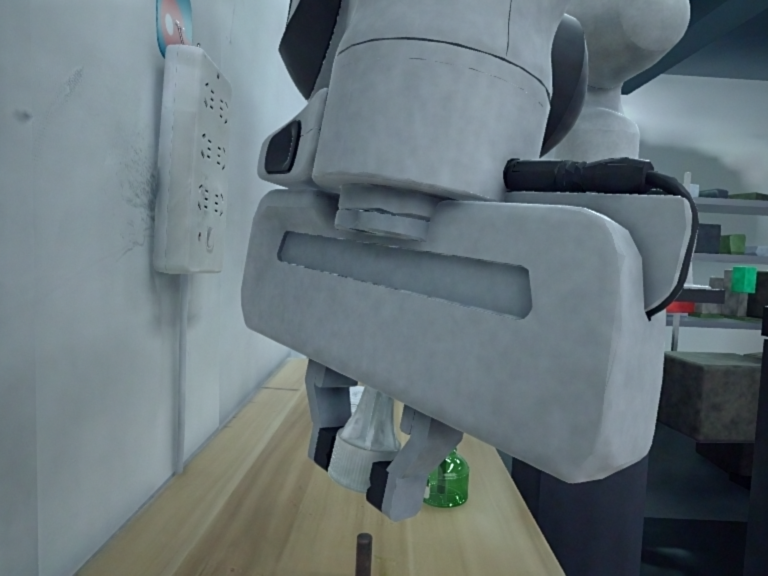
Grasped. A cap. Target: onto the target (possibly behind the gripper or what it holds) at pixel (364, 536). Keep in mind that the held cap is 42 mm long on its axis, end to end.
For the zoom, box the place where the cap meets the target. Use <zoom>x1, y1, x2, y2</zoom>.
<zoom>250, 366, 460, 576</zoom>
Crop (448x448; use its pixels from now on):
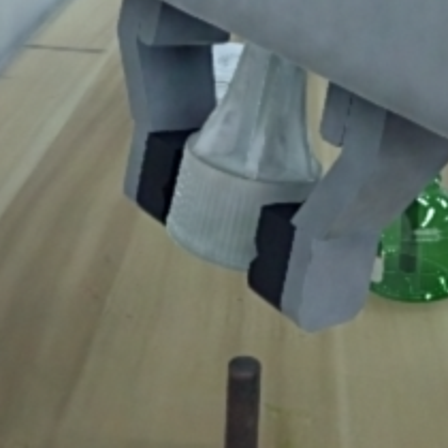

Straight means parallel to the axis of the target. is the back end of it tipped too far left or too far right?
right

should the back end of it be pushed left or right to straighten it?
left

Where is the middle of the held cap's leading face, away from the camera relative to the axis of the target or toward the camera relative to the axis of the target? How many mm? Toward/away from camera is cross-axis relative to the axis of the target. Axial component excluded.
Toward, 3.9 mm

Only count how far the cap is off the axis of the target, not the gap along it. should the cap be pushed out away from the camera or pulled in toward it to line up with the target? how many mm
pushed out away from the camera, 3.9 mm

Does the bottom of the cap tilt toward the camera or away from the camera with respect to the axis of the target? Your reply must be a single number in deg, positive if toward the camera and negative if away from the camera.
1

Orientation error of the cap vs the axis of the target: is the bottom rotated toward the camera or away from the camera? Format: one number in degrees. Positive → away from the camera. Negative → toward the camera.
-1

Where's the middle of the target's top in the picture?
(245, 363)

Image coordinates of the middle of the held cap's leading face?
(237, 238)

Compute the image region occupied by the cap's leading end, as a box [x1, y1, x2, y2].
[165, 207, 308, 274]

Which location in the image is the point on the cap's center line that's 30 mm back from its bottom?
(268, 91)

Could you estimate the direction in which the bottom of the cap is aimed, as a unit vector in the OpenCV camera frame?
[-0.20, 0.98, 0.03]

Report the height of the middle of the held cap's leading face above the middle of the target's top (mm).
27.5 mm

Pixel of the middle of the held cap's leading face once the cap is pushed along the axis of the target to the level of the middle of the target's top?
(231, 374)

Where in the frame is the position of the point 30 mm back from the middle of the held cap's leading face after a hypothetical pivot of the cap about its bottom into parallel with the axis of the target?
(244, 89)
